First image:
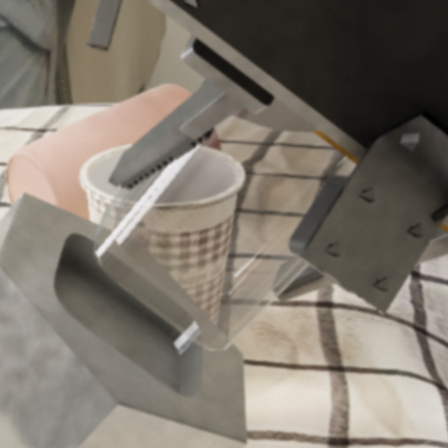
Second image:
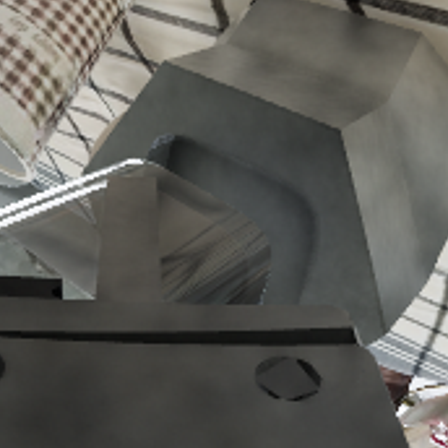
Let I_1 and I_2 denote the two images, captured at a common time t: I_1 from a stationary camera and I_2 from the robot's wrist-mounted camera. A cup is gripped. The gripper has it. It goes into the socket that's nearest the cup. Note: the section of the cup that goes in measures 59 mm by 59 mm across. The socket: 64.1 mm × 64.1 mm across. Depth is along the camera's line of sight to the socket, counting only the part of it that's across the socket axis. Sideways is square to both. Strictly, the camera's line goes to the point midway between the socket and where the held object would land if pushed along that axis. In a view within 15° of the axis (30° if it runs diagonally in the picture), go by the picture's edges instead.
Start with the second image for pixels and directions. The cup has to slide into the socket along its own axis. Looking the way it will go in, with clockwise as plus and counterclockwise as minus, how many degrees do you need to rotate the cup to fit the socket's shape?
-3.2°
